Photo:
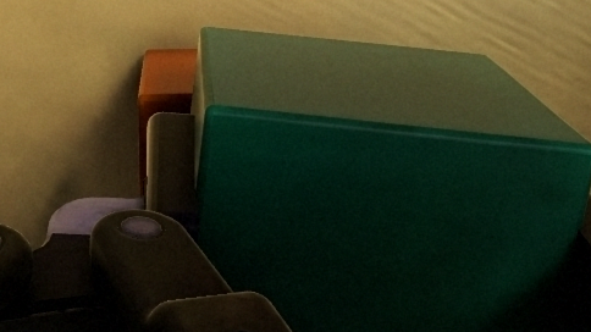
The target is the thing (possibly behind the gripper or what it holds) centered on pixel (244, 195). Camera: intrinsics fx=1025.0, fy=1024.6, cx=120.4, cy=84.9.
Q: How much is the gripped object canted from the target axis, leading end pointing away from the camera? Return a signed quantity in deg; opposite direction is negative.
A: -1
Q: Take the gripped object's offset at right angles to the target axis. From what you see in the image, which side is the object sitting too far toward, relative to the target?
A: The right
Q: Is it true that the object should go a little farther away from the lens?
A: Yes
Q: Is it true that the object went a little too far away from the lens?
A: No
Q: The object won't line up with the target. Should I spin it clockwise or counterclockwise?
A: Spin it 7° counterclockwise.
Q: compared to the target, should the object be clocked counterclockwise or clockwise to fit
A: counterclockwise
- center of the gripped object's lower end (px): (323, 175)
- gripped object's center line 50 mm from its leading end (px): (374, 304)
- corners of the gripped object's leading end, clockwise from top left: (200, 24), (489, 53), (439, 318), (170, 288)
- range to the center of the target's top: 19.1 cm
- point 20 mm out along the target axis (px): (251, 237)
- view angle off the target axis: 20°
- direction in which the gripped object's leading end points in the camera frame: [0.05, -0.26, 0.97]
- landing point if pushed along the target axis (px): (321, 170)
